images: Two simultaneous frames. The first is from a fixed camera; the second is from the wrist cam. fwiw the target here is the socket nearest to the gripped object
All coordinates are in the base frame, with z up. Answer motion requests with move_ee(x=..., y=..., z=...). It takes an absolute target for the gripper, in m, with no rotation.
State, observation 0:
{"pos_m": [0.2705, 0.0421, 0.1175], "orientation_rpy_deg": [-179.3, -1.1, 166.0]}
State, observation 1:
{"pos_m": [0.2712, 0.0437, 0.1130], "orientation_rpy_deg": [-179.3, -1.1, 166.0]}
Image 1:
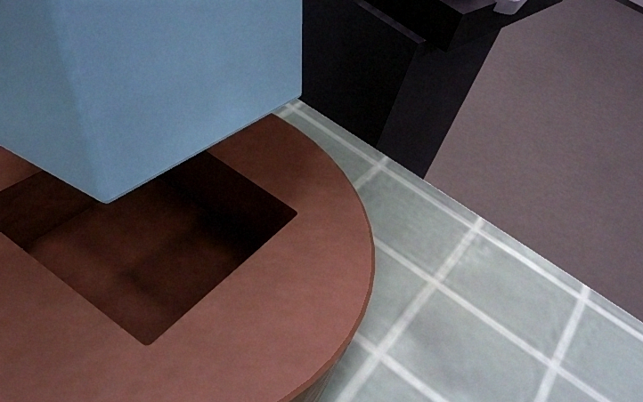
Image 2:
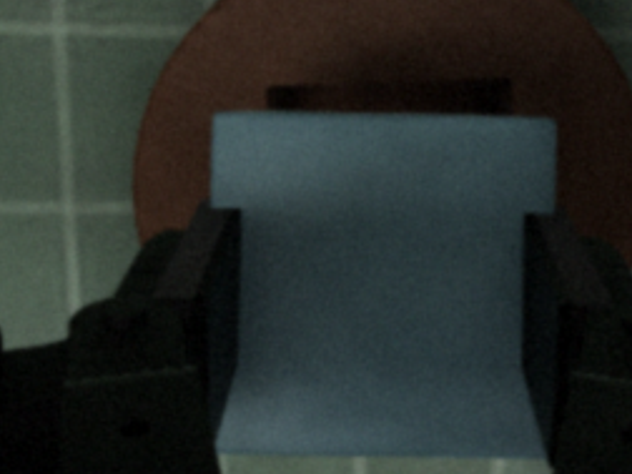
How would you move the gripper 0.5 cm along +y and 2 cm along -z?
move_ee(x=0.2712, y=0.0487, z=0.0930)

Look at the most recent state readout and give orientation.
[-179.3, -1.1, 166.0]
